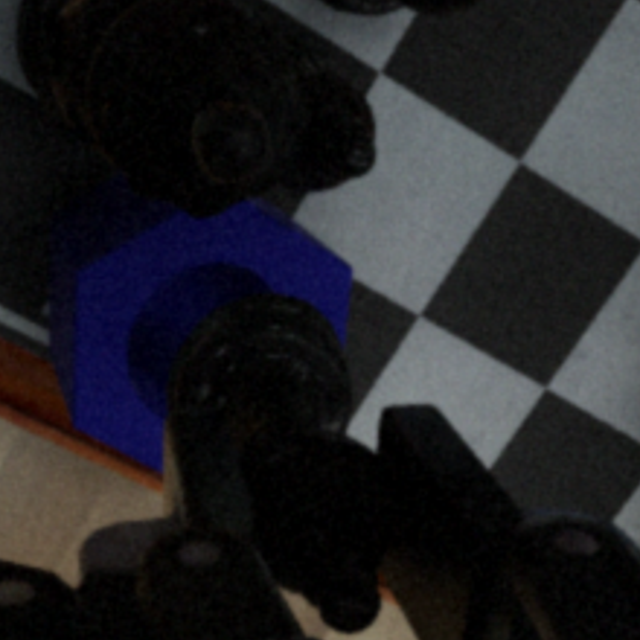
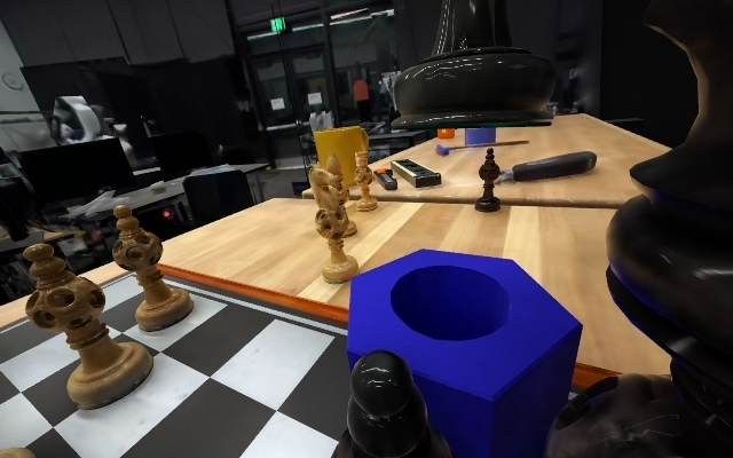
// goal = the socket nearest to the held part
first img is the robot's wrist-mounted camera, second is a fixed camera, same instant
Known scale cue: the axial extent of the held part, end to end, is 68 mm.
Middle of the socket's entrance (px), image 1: [211, 349]
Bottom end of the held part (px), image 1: [260, 385]
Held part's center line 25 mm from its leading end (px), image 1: [286, 450]
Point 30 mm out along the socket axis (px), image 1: [248, 403]
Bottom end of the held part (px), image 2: [461, 128]
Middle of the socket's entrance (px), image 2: [444, 295]
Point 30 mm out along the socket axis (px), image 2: [442, 188]
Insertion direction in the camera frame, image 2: [0.12, 0.92, 0.37]
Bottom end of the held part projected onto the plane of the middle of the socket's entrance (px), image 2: [460, 313]
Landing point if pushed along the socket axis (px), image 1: [204, 309]
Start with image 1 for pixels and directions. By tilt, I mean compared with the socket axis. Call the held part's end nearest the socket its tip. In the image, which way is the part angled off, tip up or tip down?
Tip up
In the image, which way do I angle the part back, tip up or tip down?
Tip down
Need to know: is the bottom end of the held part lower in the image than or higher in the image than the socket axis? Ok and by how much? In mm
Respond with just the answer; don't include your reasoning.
Higher, 7.7 mm
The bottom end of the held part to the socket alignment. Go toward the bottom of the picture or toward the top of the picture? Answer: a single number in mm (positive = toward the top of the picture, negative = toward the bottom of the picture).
-7.7
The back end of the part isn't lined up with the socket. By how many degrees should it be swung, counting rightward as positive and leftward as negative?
+5.5°
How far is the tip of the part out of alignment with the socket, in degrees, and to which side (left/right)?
5.5 degrees, right
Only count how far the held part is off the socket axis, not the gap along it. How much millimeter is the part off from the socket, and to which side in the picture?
1.7 mm to the left
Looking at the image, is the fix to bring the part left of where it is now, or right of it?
The fix is to bring it right.
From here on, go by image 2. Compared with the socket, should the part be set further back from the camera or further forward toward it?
Further back
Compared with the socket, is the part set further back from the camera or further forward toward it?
Further forward
